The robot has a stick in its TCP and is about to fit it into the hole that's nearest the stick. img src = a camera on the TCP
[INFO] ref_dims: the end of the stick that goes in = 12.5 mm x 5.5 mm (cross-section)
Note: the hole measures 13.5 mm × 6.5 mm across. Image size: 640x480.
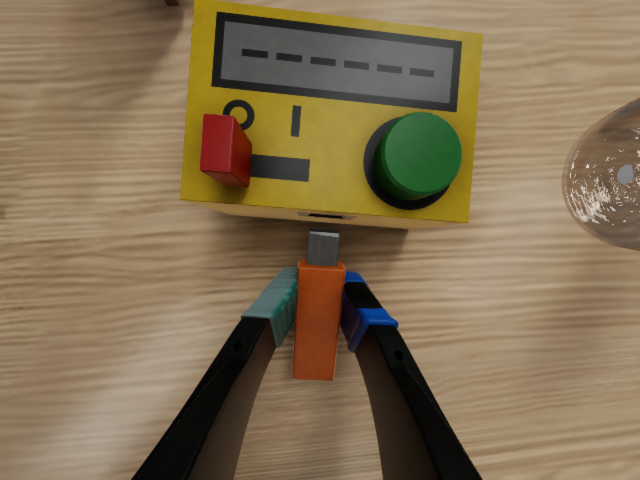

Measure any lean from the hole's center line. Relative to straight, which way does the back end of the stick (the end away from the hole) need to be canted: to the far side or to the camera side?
Camera side
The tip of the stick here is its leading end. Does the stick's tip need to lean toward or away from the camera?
It needs to lean away from the camera.
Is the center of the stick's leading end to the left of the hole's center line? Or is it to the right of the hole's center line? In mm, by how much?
Left, 0.2 mm
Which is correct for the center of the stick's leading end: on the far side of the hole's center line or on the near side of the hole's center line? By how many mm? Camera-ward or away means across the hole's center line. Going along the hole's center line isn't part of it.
Can't tell exactly from this view: probably between 8.0 mm to the near side and 7.0 mm to the far side. A closer look or another angle would help.
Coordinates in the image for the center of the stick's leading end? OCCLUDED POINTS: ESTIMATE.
(324, 230)
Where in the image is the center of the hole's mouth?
(325, 216)
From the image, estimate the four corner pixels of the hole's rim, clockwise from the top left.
(308, 213), (344, 216), (341, 218), (308, 215)
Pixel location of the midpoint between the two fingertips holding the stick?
(319, 273)
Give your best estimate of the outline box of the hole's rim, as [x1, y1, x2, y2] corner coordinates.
[308, 213, 344, 218]
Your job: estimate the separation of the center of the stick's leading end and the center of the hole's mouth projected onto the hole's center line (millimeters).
6.4 mm
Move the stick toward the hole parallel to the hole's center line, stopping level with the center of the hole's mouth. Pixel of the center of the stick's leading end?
(325, 214)
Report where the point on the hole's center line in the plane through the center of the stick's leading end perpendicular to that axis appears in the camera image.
(324, 231)
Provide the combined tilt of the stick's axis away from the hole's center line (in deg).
14.4°
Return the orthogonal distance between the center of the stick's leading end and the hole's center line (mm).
4.5 mm
